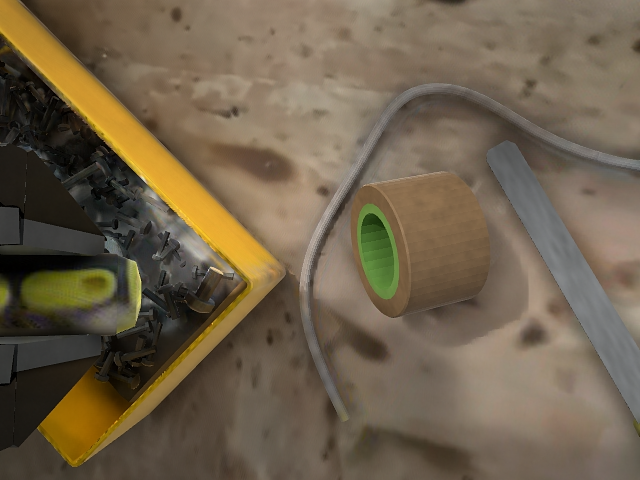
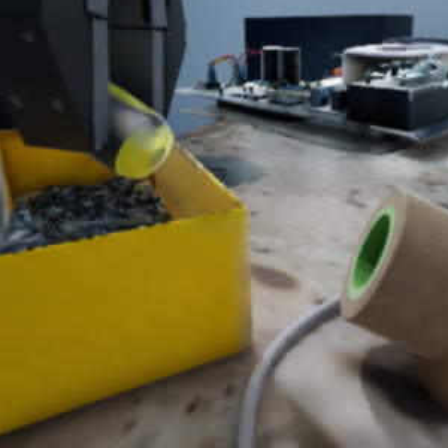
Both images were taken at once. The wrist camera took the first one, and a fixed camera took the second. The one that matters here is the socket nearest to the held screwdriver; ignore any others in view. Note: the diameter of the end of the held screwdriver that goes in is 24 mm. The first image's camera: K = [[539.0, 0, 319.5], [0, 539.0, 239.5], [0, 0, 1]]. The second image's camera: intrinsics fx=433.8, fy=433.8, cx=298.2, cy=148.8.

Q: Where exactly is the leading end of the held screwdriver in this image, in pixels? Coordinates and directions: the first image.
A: (140,293)
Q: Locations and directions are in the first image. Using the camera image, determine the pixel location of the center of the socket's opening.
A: (376,251)
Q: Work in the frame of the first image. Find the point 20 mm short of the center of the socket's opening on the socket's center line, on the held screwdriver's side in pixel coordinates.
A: (320,263)
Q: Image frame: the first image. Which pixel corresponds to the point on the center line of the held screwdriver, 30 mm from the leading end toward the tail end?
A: (27,295)
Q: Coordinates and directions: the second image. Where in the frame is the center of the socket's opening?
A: (370,251)
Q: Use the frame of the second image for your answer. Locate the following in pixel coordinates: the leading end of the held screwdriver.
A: (157,157)
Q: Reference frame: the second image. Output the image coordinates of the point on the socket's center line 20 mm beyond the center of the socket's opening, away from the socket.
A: (314,224)
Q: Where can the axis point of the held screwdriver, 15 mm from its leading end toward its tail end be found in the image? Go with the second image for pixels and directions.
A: (122,133)
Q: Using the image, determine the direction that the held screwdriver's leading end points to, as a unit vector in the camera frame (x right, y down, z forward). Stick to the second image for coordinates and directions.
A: [0.83, 0.53, -0.16]
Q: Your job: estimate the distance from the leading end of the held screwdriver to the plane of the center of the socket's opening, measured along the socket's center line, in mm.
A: 76 mm
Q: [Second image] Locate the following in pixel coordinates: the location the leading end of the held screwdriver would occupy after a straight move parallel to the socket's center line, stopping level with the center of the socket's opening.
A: (366,255)
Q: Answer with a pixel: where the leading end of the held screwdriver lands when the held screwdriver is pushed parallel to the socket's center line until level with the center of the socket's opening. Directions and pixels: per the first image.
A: (371,245)
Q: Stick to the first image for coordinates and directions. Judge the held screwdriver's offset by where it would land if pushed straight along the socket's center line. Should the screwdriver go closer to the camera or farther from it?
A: Closer
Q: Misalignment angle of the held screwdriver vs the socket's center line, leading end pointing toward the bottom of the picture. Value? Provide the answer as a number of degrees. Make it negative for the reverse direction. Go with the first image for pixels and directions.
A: 11
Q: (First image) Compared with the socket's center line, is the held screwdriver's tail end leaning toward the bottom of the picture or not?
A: No
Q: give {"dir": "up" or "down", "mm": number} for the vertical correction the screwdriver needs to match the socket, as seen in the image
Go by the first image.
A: {"dir": "down", "mm": 2}
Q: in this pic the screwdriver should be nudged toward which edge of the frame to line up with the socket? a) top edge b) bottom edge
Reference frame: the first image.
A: b
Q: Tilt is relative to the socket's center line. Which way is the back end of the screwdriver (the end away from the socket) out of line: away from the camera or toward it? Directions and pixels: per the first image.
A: Toward it
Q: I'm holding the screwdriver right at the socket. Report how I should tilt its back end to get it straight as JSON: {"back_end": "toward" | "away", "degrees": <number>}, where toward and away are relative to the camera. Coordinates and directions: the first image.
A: {"back_end": "away", "degrees": 4}
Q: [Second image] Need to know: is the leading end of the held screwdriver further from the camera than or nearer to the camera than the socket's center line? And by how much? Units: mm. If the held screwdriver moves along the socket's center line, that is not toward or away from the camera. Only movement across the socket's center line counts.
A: Further, 3 mm
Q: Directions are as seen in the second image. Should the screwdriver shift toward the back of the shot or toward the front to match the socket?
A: Toward the front
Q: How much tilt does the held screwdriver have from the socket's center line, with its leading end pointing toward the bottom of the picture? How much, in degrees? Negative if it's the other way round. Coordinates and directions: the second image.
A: 9
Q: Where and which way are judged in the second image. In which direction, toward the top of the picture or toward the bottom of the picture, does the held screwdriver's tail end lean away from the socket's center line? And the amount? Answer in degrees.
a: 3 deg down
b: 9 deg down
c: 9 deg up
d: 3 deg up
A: c
